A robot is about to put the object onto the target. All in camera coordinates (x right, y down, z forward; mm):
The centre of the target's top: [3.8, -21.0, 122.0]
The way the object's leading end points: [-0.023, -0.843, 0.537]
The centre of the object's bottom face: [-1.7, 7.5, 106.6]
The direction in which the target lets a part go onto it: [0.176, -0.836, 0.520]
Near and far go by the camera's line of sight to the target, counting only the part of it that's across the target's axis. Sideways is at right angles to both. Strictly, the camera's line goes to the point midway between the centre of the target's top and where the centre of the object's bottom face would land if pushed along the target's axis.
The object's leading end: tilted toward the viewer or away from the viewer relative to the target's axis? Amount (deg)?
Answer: Away, 2°

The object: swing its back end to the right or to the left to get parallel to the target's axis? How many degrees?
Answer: Left, 11°

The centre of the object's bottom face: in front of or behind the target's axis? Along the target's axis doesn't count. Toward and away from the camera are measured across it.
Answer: Behind

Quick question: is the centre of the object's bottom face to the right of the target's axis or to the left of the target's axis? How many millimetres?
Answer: Right, 0.4 mm
